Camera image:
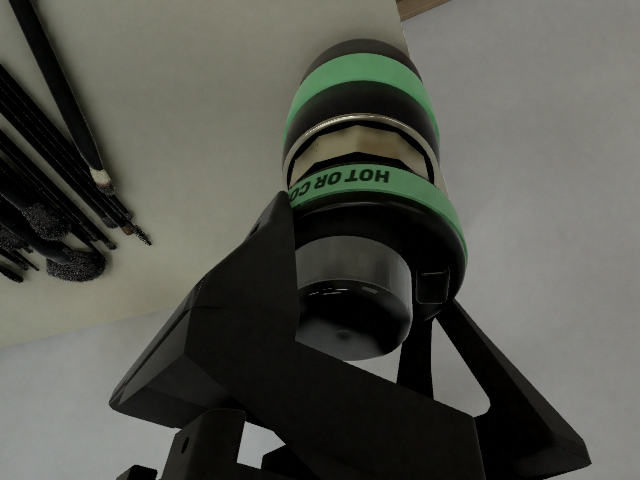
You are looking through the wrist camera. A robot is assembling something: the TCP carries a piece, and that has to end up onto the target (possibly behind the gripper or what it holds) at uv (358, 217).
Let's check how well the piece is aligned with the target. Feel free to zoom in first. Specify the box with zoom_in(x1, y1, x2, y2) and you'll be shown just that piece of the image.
zoom_in(170, 60, 520, 410)
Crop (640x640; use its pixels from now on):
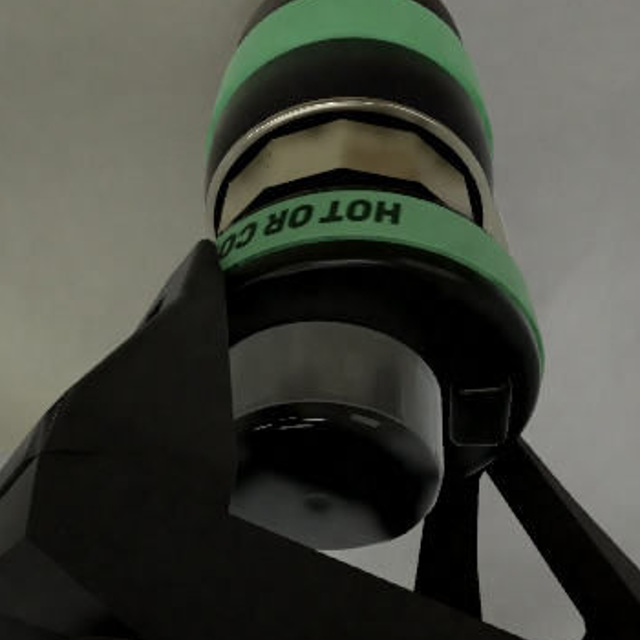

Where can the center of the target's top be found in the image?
(345, 287)

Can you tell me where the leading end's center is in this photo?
(351, 322)

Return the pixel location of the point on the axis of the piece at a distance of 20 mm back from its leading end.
(350, 390)

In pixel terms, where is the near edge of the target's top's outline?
(345, 168)

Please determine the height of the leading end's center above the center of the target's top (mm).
15.8

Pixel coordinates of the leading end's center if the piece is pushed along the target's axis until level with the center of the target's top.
(351, 276)

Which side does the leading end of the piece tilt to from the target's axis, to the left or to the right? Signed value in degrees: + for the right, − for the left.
0

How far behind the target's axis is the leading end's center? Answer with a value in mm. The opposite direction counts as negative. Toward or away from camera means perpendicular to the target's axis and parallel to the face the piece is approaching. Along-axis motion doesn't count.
-3.5

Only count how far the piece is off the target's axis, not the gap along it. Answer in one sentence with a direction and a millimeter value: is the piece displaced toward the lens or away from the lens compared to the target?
It is displaced 3.5 mm toward the lens.
